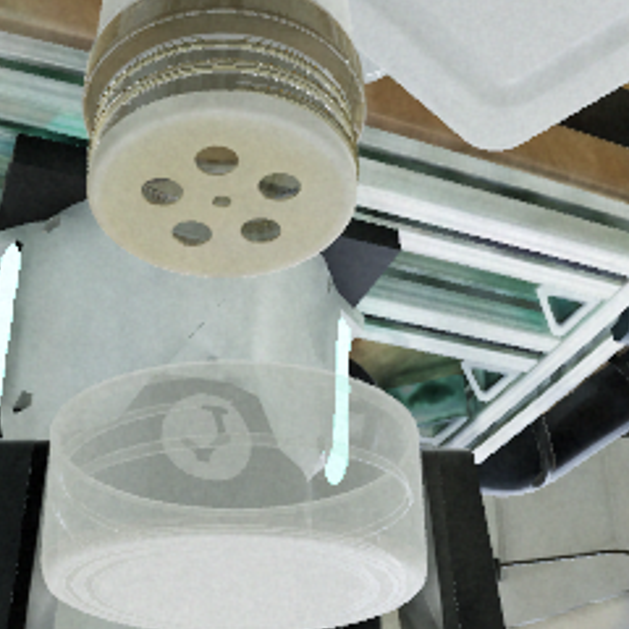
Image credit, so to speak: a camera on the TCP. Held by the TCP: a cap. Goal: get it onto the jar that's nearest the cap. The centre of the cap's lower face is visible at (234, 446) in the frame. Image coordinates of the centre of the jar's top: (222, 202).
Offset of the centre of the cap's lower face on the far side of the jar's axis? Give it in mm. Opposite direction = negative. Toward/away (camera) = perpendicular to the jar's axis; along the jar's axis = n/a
-4.7
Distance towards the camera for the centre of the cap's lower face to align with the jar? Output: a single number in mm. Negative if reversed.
-4.7
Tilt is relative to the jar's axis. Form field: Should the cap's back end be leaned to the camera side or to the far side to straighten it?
The back end should be leaned 2.5° to the camera side.
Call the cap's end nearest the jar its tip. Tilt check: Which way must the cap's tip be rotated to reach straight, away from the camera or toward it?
The tip must be rotated 2.5° away from the camera.
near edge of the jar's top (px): (222, 106)
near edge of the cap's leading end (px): (236, 359)
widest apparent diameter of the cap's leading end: 368 px
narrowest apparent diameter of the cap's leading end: 150 px
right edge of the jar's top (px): (358, 204)
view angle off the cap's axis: 66.3°
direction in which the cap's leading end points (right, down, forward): [0.03, -0.84, 0.55]
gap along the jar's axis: 41.3 mm
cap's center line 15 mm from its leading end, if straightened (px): (233, 565)
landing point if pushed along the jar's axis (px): (235, 182)
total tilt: 2.5°
